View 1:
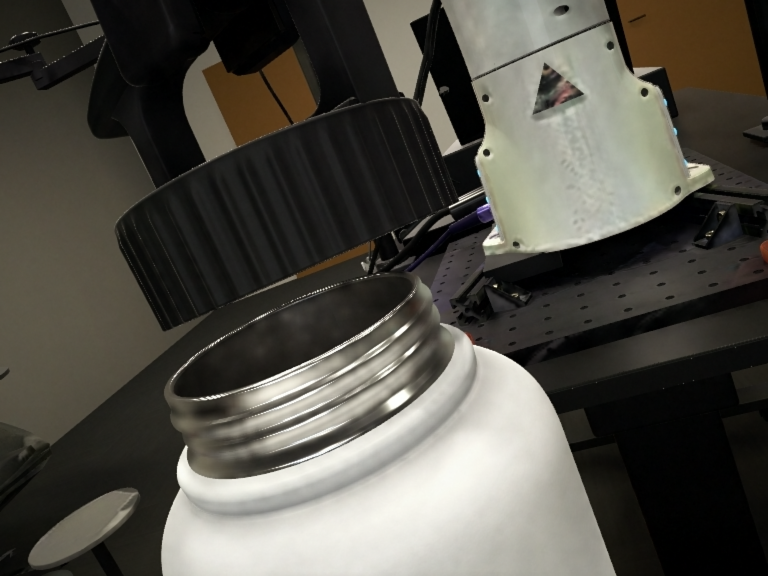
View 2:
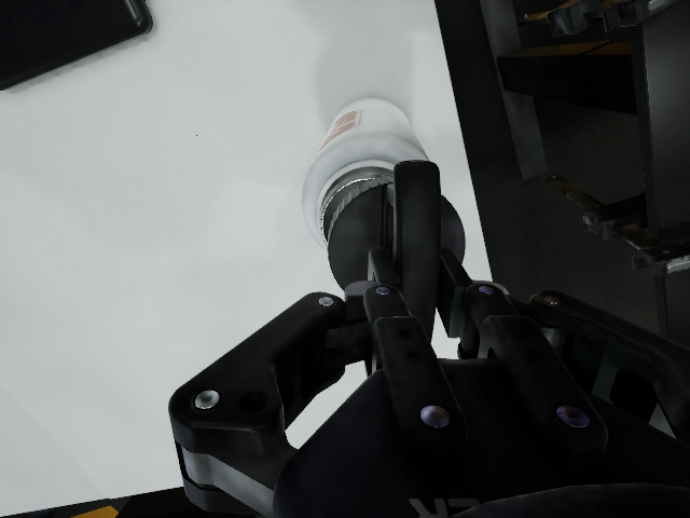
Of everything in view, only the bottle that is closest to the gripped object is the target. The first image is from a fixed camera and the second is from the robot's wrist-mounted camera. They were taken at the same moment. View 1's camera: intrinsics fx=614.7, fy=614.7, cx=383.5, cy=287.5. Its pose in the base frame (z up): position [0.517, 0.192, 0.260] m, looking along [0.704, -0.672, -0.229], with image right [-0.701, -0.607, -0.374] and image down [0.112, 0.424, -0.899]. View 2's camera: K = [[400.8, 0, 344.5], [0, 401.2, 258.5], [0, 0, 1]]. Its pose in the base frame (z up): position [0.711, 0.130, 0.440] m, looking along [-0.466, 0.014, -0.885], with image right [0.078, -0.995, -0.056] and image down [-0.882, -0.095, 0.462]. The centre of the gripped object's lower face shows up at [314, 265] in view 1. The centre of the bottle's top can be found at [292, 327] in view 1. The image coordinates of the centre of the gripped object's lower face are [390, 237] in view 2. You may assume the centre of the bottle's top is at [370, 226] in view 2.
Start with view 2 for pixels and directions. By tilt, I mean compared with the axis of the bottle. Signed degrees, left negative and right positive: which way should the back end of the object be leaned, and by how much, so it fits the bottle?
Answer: -6°

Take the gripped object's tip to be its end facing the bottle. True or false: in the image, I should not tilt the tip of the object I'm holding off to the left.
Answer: True

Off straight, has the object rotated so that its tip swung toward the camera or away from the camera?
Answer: Away from the camera

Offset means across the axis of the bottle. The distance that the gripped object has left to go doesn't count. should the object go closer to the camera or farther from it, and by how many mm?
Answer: closer to the camera, 3.3 mm

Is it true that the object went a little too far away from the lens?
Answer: Yes
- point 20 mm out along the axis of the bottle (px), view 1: [252, 240]
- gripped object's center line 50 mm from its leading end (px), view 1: [217, 49]
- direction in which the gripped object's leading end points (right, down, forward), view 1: [0.40, 0.91, 0.08]
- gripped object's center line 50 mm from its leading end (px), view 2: [408, 273]
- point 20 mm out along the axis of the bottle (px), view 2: [370, 241]
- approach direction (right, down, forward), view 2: [0.06, -0.46, 0.88]
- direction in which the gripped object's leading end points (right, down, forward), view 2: [-0.04, -0.35, 0.93]
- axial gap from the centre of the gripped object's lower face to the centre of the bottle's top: 9.2 mm
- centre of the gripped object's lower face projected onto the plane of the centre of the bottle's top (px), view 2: [389, 231]
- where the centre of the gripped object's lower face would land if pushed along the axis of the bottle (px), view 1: [331, 303]
